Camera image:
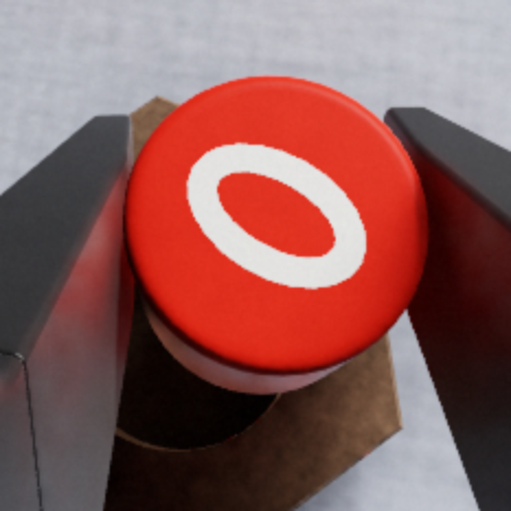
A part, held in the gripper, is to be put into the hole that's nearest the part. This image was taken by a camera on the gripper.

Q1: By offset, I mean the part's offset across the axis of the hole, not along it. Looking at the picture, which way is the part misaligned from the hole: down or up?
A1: Up
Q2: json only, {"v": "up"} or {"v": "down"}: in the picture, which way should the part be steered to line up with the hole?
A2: {"v": "down"}
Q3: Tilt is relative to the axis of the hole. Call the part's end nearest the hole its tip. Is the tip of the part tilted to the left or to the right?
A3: The tip is tilted to the left.
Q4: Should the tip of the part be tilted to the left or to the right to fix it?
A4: The tip should be tilted to the right.
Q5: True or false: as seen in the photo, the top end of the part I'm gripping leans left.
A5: False
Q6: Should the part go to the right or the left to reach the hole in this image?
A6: The left
